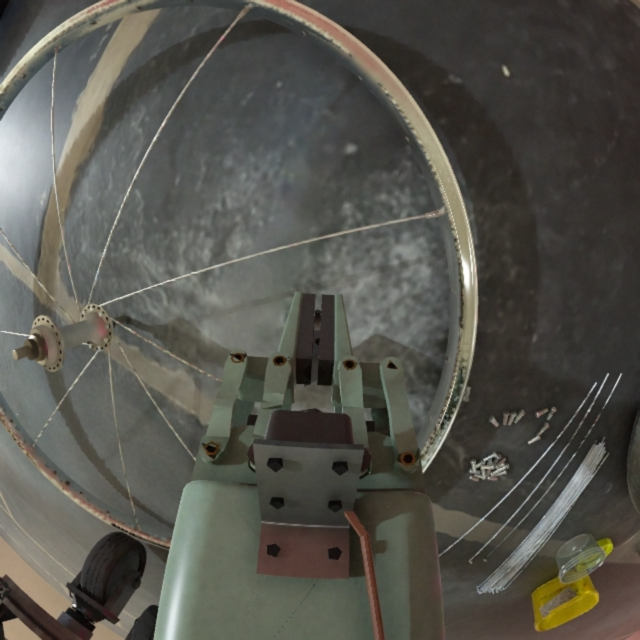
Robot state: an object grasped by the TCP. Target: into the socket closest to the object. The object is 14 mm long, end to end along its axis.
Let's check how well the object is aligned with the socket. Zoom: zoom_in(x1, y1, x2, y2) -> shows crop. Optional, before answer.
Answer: zoom_in(250, 290, 350, 390)
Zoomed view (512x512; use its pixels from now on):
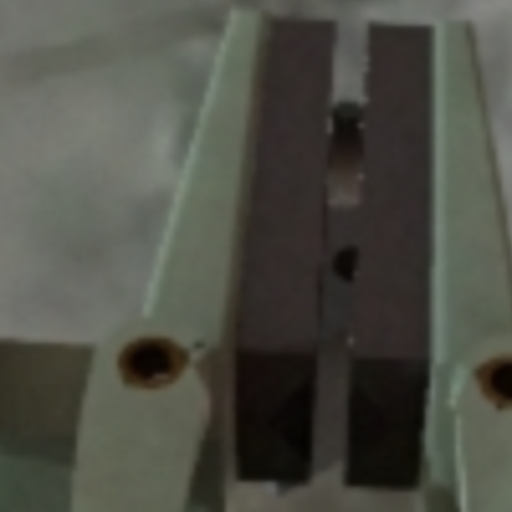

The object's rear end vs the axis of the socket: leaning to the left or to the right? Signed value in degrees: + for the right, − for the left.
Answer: -1

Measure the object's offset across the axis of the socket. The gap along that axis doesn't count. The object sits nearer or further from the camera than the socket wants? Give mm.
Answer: Nearer, 4.2 mm.

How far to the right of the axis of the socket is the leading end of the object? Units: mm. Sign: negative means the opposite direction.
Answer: -2.8

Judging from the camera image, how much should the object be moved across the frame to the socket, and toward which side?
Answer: 2.8 mm toward the right

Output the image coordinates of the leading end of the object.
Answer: (342, 194)

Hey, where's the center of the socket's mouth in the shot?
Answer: (357, 264)

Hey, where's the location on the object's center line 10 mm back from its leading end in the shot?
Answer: (346, 132)

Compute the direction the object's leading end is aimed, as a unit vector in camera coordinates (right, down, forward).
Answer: [-0.05, 0.76, 0.65]

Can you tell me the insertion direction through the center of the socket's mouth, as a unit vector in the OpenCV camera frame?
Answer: [-0.08, 0.75, 0.65]

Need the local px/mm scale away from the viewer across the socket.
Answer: 5.3

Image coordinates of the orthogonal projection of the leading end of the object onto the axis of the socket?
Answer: (367, 174)

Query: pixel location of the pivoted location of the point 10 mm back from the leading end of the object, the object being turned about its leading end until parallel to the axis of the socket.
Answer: (348, 132)

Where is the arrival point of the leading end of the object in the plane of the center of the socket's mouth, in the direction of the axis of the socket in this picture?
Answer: (334, 285)
